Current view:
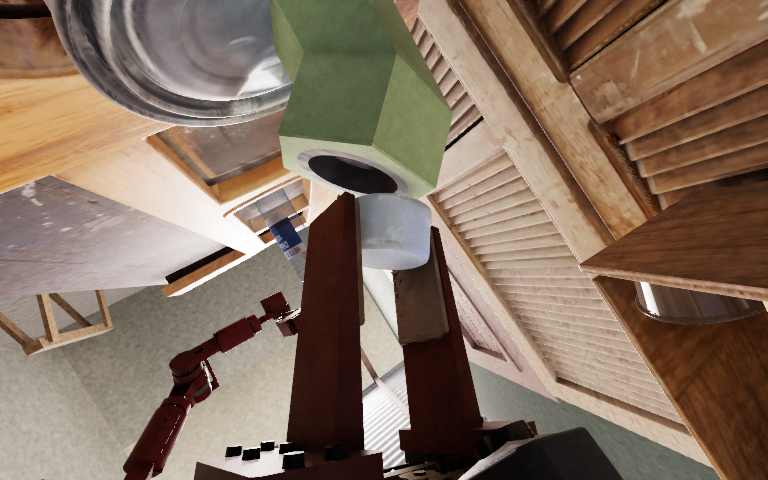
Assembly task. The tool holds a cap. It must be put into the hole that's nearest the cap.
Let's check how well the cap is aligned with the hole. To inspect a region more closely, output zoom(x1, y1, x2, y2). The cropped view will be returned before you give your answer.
zoom(190, 70, 490, 370)
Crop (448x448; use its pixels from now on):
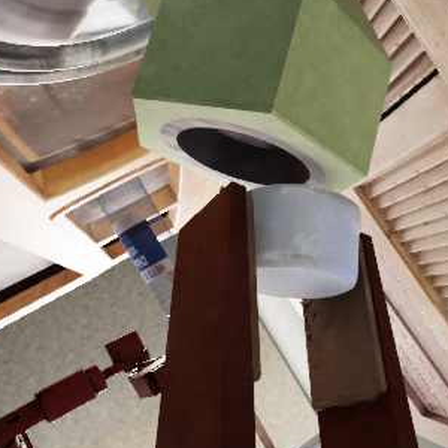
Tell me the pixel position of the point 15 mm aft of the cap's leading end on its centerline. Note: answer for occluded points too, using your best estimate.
[292, 274]
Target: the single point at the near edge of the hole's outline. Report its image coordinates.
[245, 134]
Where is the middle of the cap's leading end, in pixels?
[295, 214]
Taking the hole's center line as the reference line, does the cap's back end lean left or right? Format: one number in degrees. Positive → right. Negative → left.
9
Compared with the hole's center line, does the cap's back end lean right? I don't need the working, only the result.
yes
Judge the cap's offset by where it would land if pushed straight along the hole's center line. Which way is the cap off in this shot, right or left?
It's off to the right.
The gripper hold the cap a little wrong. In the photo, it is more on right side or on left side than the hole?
Right side
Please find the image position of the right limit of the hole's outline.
[309, 178]
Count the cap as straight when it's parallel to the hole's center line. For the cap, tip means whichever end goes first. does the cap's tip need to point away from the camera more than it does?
no
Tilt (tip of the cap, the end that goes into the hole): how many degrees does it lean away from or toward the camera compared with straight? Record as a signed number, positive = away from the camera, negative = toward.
11°
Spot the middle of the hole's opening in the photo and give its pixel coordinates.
[243, 160]
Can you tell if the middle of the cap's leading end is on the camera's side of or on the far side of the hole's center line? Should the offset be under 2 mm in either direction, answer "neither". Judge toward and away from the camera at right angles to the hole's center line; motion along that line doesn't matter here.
neither
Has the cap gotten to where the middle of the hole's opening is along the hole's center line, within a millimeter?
no
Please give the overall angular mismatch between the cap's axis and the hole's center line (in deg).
14 degrees
